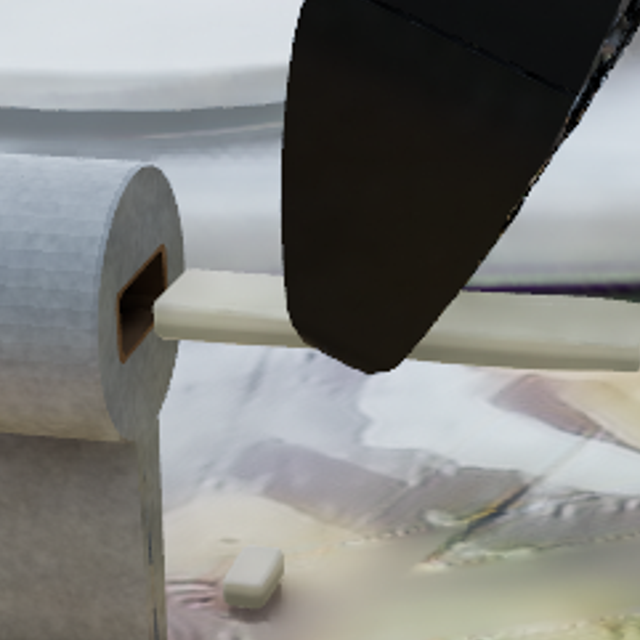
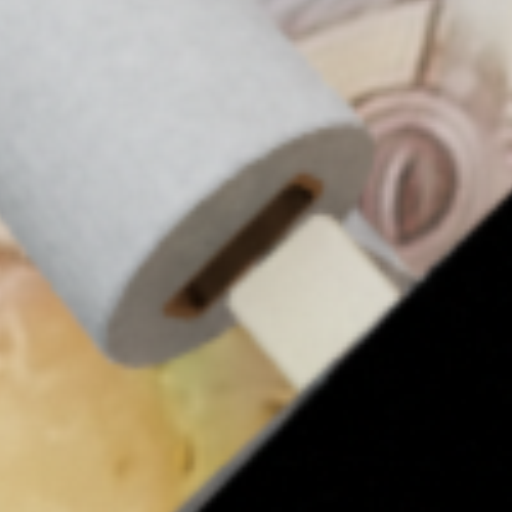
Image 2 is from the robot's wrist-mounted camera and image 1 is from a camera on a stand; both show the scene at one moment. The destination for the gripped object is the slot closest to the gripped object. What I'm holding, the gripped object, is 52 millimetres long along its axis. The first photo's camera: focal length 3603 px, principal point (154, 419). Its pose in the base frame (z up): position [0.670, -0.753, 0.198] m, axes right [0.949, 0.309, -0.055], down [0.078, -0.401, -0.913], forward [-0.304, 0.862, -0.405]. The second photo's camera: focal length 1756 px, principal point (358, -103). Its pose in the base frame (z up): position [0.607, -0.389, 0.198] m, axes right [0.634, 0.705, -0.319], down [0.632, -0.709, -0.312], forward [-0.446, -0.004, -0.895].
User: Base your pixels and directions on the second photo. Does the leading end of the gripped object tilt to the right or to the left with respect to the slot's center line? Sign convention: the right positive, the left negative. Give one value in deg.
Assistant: 1
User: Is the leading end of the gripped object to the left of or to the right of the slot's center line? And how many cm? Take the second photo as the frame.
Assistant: 0.16 cm right
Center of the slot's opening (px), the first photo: (142, 303)
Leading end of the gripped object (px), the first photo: (167, 302)
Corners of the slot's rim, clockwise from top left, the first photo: (162, 246), (165, 307), (122, 359), (118, 297)
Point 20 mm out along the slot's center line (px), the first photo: (324, 316)
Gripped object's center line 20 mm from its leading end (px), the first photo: (348, 316)
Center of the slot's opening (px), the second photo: (245, 248)
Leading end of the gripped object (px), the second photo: (276, 254)
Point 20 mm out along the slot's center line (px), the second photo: (393, 424)
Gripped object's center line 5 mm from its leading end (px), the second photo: (311, 297)
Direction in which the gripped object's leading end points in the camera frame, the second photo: [-0.63, -0.64, 0.44]
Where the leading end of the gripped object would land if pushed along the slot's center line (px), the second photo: (260, 236)
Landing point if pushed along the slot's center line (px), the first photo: (147, 300)
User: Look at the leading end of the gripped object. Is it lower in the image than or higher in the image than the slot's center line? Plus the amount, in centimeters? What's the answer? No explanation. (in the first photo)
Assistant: 0.03 cm higher
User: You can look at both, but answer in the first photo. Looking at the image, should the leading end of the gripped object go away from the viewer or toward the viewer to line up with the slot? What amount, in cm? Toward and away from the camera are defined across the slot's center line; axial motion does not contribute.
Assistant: 0.16 cm toward
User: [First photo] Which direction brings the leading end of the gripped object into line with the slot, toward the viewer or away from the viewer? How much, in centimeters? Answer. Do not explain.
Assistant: 0.16 cm toward
